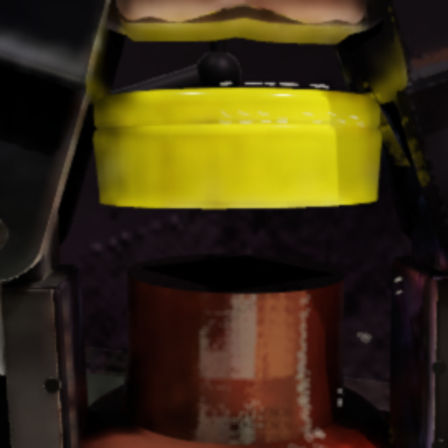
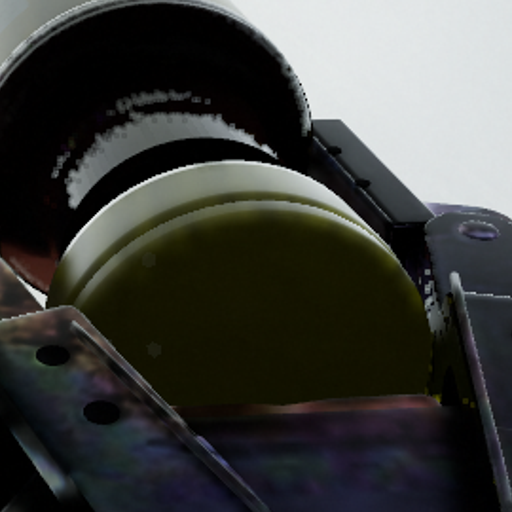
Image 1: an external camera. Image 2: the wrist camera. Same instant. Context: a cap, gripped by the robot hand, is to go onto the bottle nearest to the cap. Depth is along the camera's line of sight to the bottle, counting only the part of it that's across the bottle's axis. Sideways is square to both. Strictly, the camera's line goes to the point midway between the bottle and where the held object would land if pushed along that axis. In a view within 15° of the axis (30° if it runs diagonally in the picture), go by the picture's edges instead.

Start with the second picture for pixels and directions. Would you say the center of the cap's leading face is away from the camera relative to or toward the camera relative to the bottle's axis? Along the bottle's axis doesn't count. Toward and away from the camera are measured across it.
away

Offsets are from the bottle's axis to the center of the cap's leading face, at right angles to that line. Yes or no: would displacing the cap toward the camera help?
Yes

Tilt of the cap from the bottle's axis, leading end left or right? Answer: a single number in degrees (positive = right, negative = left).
1

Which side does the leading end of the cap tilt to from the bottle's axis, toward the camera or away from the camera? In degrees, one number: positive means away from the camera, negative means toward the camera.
3

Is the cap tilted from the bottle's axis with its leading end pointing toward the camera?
no

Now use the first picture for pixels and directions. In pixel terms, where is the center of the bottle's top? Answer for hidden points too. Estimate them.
(236, 271)

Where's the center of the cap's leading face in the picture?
(240, 199)

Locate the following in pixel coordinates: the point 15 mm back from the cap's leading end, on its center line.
(238, 92)

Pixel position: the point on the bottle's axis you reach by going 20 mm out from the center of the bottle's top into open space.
(239, 134)

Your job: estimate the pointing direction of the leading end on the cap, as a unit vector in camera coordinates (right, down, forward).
[0.01, 0.98, 0.18]

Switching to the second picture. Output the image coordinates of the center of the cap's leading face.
(213, 317)

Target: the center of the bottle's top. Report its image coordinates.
(188, 255)

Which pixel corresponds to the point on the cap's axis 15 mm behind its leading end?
(250, 394)

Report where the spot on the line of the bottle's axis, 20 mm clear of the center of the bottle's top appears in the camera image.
(236, 351)

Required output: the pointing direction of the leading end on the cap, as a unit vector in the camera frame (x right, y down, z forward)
[-0.06, -0.39, 0.92]

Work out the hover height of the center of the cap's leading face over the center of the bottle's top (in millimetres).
11 mm

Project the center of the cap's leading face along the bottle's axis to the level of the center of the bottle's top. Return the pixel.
(188, 268)

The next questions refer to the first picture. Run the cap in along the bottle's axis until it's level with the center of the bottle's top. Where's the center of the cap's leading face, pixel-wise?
(239, 273)

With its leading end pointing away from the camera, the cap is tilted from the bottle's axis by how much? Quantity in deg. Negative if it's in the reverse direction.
-2

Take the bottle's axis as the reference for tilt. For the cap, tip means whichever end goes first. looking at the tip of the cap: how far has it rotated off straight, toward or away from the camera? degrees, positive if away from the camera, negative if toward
-2°
